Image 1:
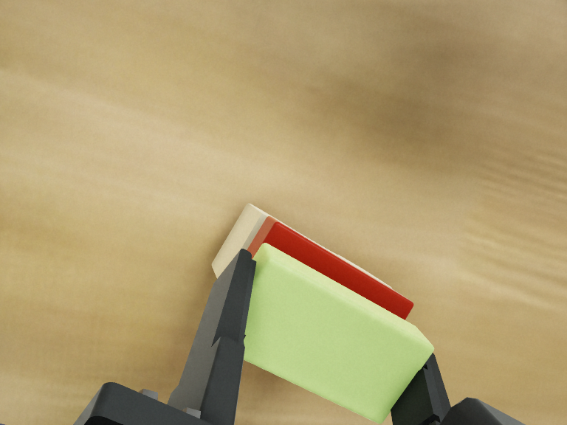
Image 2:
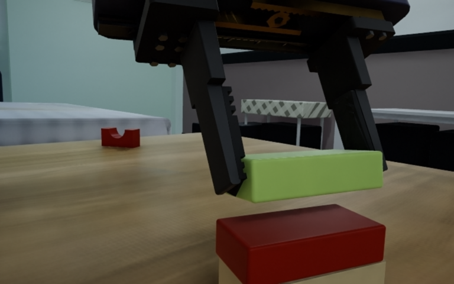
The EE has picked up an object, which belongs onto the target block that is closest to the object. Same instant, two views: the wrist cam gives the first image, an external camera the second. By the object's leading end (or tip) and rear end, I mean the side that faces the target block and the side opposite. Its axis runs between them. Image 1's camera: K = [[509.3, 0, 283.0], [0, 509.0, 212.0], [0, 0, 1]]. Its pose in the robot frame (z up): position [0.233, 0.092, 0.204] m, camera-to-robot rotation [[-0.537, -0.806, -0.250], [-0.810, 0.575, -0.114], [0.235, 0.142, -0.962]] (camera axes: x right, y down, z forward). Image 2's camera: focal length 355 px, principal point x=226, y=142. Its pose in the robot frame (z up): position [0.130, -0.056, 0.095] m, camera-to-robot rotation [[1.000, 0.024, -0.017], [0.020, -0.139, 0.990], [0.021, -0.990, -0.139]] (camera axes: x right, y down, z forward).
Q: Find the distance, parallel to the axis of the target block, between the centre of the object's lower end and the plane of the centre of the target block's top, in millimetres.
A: 10.7 mm

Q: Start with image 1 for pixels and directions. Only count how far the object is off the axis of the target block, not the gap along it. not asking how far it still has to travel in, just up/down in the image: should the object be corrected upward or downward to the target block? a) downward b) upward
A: b

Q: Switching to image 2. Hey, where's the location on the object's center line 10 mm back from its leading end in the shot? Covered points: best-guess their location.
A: x=300, y=165

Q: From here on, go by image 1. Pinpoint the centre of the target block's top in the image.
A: x=327, y=302

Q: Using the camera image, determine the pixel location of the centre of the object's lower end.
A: x=317, y=323

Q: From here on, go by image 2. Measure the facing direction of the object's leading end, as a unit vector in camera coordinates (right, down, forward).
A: [0.03, 1.00, 0.02]

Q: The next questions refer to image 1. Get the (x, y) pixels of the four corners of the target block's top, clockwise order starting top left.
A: x=276, y=219, x=417, y=303, x=373, y=377, x=227, y=300

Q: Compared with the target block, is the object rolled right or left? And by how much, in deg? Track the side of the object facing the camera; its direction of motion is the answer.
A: 0.8° left

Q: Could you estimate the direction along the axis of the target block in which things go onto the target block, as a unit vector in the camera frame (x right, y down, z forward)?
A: [-0.24, -0.14, 0.96]

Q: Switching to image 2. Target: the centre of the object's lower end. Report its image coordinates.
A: x=300, y=190

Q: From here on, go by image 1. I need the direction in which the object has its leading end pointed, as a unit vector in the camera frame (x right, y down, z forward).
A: [-0.17, -0.25, 0.95]

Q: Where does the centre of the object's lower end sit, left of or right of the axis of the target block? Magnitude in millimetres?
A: 6.6 mm left

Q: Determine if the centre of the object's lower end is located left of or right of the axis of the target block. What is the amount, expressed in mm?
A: 6.6 mm left

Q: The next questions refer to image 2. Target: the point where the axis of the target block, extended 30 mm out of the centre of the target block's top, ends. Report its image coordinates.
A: x=304, y=146

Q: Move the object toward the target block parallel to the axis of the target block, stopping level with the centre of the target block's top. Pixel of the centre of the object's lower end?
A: x=299, y=215

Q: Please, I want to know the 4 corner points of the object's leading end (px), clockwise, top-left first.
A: x=219, y=192, x=334, y=180, x=384, y=188, x=253, y=204

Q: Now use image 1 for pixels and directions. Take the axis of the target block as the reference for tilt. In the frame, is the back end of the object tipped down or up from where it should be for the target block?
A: down

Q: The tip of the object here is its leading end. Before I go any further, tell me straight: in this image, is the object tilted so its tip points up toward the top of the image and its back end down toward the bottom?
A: Yes

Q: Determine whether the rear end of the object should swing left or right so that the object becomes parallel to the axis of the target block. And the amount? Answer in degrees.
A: 3.8° right

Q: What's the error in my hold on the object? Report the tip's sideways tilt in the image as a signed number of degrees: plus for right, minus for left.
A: 3.8°

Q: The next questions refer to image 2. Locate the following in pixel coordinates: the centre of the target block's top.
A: x=300, y=221

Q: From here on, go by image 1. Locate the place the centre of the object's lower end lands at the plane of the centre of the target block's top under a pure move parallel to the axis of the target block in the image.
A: x=308, y=312

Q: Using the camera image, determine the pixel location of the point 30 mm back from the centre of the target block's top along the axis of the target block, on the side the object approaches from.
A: x=360, y=335
